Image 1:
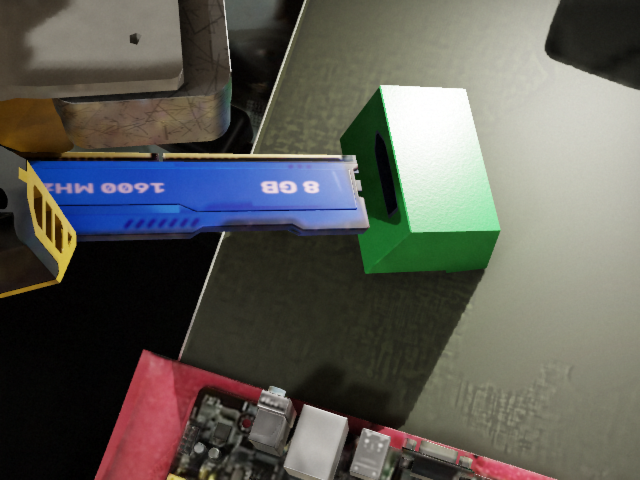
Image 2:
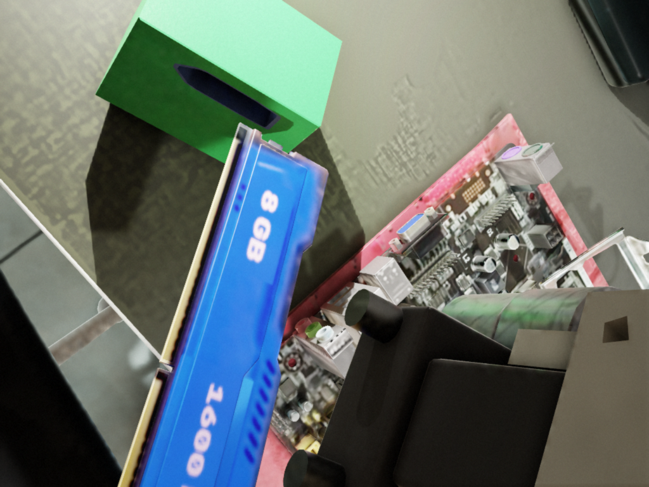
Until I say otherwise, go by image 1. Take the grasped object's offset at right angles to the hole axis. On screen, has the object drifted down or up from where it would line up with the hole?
Down
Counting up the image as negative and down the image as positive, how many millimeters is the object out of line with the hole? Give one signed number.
+9 mm
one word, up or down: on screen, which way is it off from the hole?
down
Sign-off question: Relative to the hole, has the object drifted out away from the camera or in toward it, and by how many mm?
In toward the camera, 25 mm
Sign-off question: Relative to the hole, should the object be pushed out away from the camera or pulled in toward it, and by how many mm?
Out away from the camera, 25 mm
